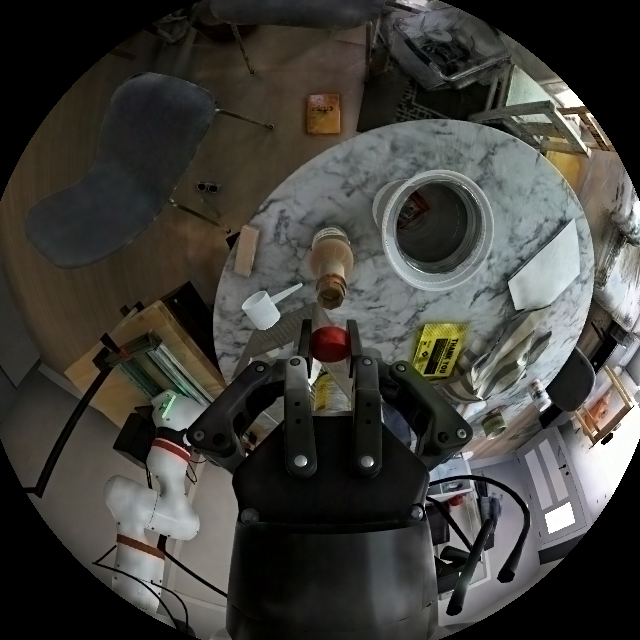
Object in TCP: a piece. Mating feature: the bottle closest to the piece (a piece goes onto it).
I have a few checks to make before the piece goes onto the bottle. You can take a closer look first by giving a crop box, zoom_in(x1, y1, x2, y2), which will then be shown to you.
zoom_in(280, 270, 380, 370)
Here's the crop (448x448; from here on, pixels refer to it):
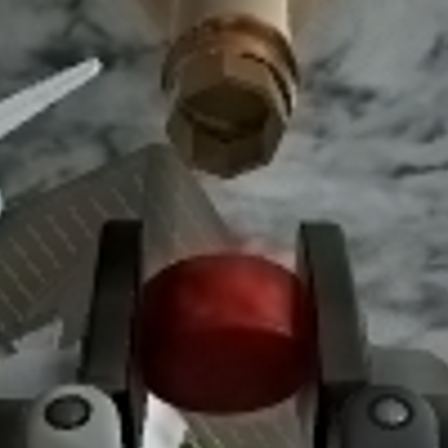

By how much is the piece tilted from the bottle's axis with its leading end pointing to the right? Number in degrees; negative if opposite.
0

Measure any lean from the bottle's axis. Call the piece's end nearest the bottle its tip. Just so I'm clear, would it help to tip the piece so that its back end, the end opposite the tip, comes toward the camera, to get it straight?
Yes

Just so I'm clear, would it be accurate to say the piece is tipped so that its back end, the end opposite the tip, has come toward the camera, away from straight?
No

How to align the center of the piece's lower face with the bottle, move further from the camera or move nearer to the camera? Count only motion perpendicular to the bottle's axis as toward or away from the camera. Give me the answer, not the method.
nearer

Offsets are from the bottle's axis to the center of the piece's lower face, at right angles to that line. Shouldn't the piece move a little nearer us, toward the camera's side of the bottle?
Yes
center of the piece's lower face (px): (221, 303)
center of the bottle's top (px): (225, 128)
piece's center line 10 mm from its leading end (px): (220, 358)
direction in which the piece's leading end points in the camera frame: [0.04, -0.75, 0.66]
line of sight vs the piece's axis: 53°
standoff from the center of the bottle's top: 36.4 mm
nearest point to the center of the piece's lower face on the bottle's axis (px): (223, 253)
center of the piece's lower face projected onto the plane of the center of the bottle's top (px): (223, 173)
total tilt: 13°
